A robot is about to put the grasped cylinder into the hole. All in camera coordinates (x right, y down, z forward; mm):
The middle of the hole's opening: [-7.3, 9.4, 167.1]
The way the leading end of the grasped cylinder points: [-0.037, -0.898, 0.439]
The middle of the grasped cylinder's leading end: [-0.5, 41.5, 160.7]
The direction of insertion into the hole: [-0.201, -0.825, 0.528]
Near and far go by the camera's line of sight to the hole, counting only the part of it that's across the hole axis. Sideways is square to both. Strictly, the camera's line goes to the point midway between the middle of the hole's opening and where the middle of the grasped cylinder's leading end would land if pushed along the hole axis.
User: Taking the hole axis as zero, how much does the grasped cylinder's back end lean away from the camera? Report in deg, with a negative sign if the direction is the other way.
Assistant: +6.0
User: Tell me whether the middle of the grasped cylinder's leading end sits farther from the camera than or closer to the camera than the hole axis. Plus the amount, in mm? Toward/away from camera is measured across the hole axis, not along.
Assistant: farther, 11.9 mm
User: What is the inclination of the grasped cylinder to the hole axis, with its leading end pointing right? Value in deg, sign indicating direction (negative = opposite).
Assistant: +9.8
